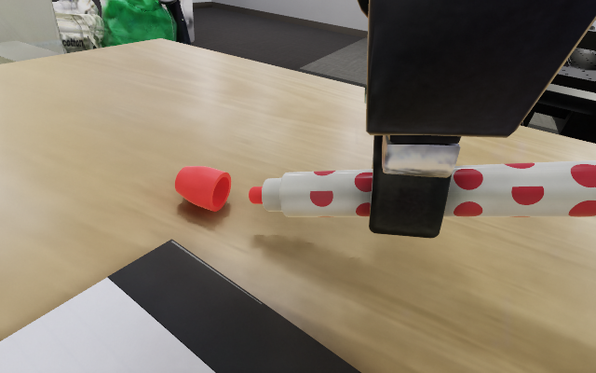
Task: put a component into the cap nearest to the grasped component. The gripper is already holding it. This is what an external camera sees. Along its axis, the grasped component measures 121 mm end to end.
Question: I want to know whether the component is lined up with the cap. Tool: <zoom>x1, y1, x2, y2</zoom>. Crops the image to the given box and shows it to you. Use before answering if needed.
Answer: <zoom>180, 70, 420, 310</zoom>
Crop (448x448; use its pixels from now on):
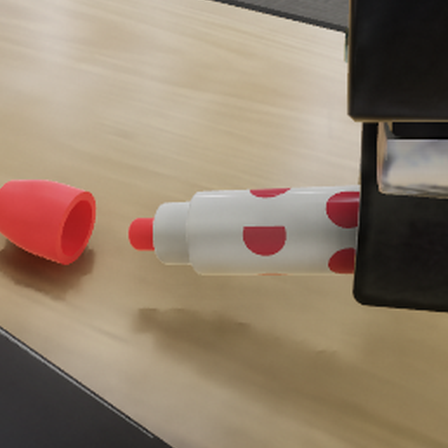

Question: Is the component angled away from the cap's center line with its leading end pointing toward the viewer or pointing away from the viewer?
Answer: away

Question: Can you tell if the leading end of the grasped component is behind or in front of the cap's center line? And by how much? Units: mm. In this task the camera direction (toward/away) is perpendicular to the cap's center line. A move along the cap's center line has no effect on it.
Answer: 7.0 mm in front

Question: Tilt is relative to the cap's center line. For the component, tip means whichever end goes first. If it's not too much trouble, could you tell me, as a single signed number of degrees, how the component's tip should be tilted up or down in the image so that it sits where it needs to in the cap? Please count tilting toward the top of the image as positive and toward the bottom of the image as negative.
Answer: +17.1°

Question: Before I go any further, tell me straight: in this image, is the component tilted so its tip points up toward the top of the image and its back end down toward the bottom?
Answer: No

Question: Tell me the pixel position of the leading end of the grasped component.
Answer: (132,234)

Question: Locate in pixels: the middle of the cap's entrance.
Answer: (77,228)

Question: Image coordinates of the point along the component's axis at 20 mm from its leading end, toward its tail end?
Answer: (222,232)

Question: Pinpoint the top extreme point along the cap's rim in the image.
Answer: (86,200)

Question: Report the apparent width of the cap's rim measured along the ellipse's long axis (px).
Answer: 59

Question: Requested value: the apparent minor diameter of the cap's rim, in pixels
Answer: 25

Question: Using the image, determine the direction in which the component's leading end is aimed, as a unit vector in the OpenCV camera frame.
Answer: [-0.96, 0.03, 0.28]

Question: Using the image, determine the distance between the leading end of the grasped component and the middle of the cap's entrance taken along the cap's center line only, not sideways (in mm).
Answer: 15.7

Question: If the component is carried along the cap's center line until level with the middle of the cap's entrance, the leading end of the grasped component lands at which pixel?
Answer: (67,213)

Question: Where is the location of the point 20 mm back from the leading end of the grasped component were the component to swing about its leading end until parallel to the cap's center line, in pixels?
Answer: (220,262)
